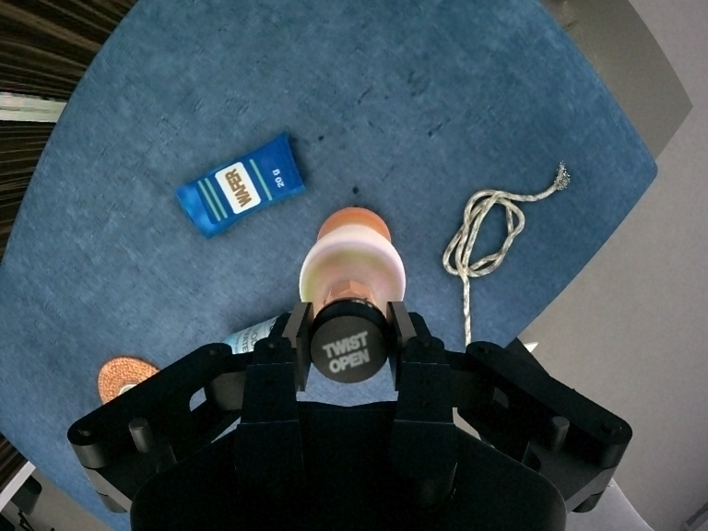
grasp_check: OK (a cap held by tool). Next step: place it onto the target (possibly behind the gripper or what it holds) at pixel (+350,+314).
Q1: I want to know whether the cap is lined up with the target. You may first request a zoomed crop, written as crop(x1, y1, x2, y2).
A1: crop(280, 190, 450, 360)
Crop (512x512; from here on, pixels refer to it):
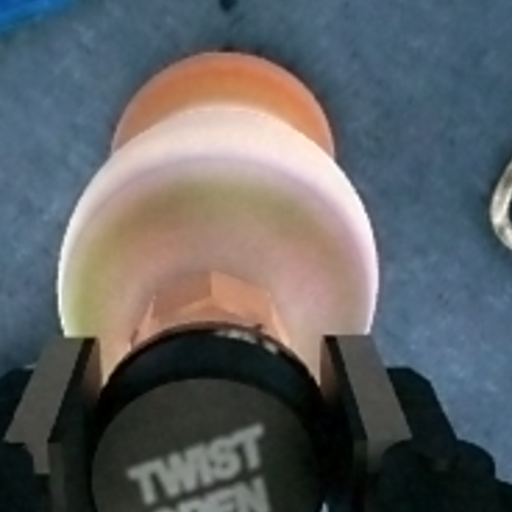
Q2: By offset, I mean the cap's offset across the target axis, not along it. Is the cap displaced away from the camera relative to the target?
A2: No
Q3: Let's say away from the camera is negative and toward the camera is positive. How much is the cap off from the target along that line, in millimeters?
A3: +3 mm
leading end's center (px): (211, 430)
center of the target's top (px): (211, 373)
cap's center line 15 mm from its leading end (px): (209, 477)
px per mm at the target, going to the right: 6.1
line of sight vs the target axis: 23.7°
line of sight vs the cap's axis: 24.0°
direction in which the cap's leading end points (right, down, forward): [0.00, -0.23, 0.97]
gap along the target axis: 27 mm
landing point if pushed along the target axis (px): (211, 357)
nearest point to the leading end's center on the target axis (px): (211, 449)
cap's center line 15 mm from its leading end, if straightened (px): (210, 482)
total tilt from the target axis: 2.8°
